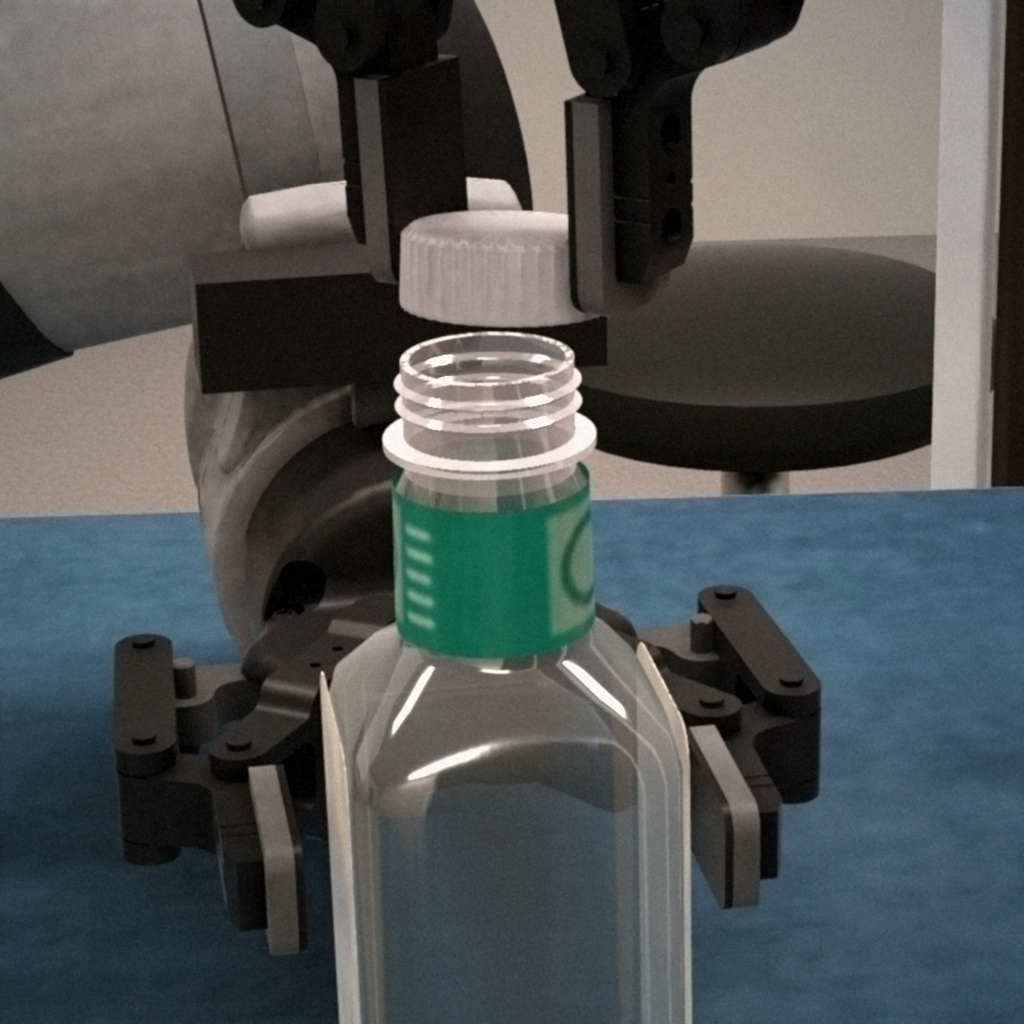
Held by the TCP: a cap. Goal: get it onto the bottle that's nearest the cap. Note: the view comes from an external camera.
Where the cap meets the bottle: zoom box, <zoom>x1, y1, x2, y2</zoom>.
<zoom>380, 120, 750, 490</zoom>
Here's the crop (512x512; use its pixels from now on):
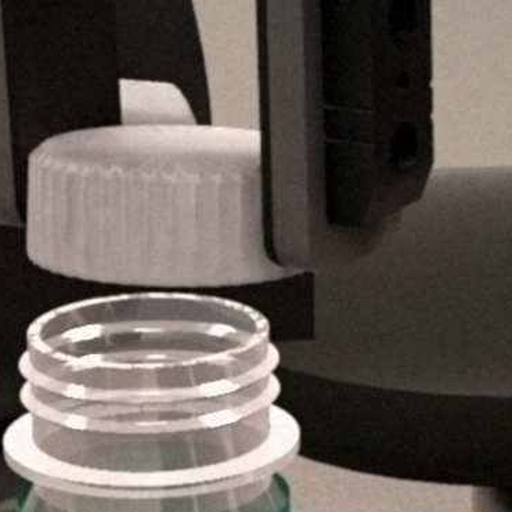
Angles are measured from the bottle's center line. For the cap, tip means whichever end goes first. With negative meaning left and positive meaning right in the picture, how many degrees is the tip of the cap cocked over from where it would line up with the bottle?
-3°
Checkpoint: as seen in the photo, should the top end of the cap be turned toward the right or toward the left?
left
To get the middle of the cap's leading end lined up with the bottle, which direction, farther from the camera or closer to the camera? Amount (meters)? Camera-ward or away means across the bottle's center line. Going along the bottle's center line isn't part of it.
0.004 m closer
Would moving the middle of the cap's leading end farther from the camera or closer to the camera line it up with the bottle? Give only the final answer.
Closer
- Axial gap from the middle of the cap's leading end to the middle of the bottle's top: 0.008 m
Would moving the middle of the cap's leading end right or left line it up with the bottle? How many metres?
0.004 m left
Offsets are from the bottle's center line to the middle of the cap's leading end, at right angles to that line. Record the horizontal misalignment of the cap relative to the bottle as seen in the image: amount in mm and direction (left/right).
4 mm right
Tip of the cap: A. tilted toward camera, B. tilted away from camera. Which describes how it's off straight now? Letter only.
A
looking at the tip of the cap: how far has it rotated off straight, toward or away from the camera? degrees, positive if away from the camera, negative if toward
-6°
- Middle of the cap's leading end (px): (173, 257)
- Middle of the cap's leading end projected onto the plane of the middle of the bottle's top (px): (175, 318)
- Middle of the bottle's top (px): (148, 329)
